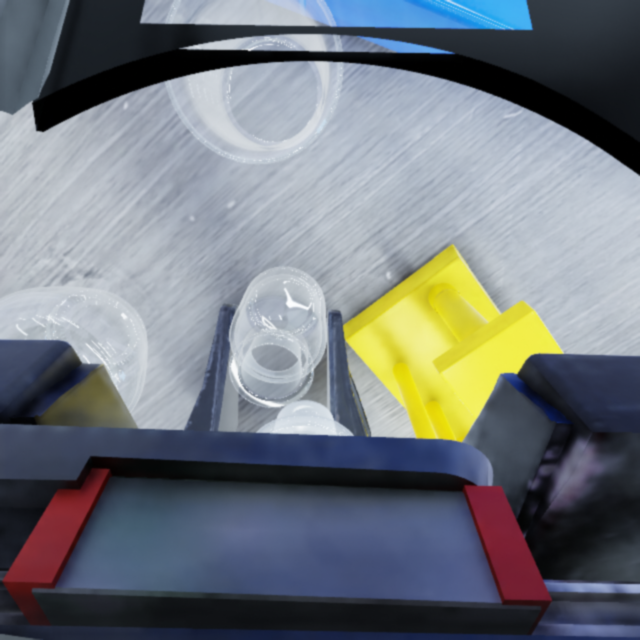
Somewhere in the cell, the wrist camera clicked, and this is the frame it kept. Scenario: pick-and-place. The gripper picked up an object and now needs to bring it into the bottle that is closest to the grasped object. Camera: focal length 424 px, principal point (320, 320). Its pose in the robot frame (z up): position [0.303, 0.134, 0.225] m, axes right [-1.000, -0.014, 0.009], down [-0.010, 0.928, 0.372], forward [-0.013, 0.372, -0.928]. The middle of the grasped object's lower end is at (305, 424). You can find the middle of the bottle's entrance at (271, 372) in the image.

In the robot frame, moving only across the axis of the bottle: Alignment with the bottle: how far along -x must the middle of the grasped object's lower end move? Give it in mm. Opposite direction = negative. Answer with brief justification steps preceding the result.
Move right ≈ -14.9 mm, along [-0.99, 0.11, 0.00]
Move farther from the camera ≈ -11.0 mm, along [0.11, 0.99, 0.00]
x: -14.9 × -0.99 + -11.0 × 0.11 = 13.5 mm
=> -13.5
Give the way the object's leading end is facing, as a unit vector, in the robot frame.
[0.00, -0.04, -1.00]
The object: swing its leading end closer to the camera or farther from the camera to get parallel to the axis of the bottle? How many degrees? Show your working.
If it were straight, the object would be seen about 36° from end-on
It's seen about 38° from end-on
Its rear end leans 38 - 36 = 2° farther from the camera, so its leading end points closer to the camera
=> Farther, 2°
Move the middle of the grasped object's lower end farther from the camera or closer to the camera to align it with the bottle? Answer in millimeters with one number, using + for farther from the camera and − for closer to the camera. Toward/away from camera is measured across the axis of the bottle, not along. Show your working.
Leading end at (305, 424), bottle at (271, 372)
Gap along the axis ≈ 15.7 mm
Pushed straight in, it lands at (306, 400)
Its miss has a component of 24.3 px farther from the camera
Scale that way ≈ 2.2 px/mm
Offset = 24.3 / 2.2 = 11.0 mm
=> -11.0
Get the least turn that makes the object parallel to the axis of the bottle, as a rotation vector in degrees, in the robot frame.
[3, 0, 0]
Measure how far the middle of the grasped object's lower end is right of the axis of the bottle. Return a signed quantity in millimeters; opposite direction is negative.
14.9
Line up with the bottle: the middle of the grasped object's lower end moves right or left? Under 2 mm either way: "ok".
Left
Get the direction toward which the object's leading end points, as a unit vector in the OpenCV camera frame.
[-0.01, -0.41, 0.91]
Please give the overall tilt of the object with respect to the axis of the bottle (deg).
3°
